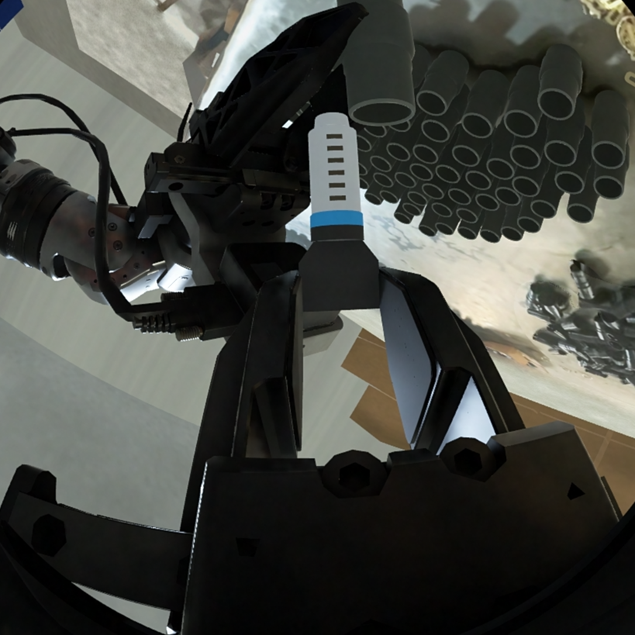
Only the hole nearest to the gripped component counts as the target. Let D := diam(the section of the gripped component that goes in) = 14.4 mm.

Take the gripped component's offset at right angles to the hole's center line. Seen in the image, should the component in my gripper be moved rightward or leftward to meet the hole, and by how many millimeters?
Rightward, 15.7 mm
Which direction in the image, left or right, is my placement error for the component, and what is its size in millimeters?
Left, 15.7 mm
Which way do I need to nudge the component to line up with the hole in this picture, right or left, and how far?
Right, 15.7 mm
